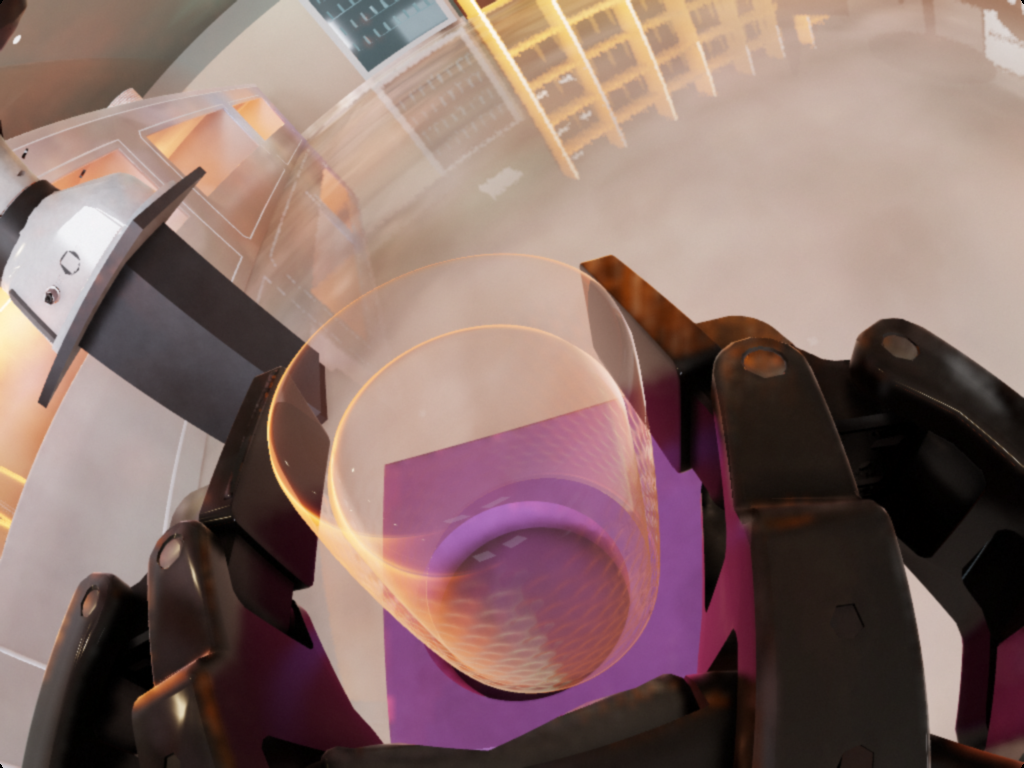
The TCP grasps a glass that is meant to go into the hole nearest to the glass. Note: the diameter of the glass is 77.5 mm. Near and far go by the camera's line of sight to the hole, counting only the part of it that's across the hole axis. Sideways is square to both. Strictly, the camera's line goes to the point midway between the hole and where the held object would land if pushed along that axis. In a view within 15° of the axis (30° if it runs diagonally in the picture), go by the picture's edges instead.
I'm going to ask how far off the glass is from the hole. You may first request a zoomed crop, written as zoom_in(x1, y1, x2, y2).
zoom_in(310, 220, 830, 740)
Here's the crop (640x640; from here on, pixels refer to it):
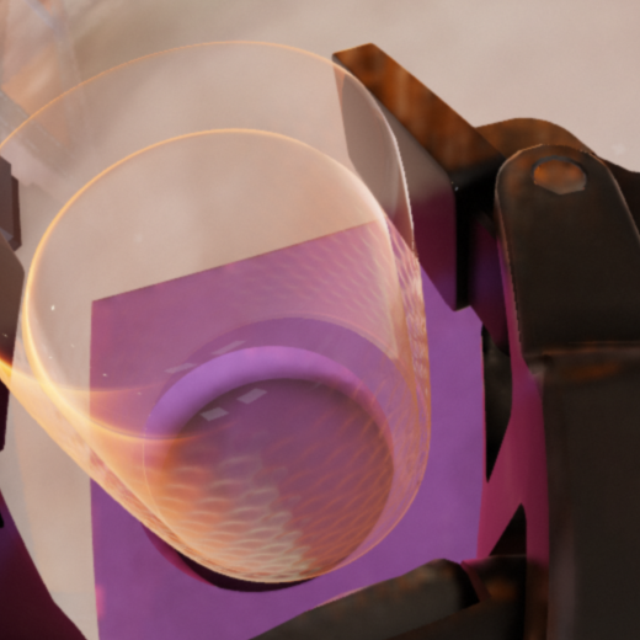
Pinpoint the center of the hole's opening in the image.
(256, 460)
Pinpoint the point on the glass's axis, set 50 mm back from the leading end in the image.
(229, 338)
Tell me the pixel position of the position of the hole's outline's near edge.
(327, 571)
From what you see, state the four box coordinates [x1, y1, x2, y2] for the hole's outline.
[131, 346, 394, 591]
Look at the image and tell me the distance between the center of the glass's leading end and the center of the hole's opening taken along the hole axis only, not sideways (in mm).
20.4 mm
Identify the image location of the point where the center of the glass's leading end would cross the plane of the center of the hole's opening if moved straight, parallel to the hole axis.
(290, 460)
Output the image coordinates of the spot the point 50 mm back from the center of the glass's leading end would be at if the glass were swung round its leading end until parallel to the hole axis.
(225, 336)
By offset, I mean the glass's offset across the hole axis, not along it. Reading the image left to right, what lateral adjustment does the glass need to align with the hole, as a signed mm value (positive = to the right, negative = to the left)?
-8.4 mm
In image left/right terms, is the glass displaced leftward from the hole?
No
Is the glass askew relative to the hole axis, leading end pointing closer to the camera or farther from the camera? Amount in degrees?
Farther, 1 degree
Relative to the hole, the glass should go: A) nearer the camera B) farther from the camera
B
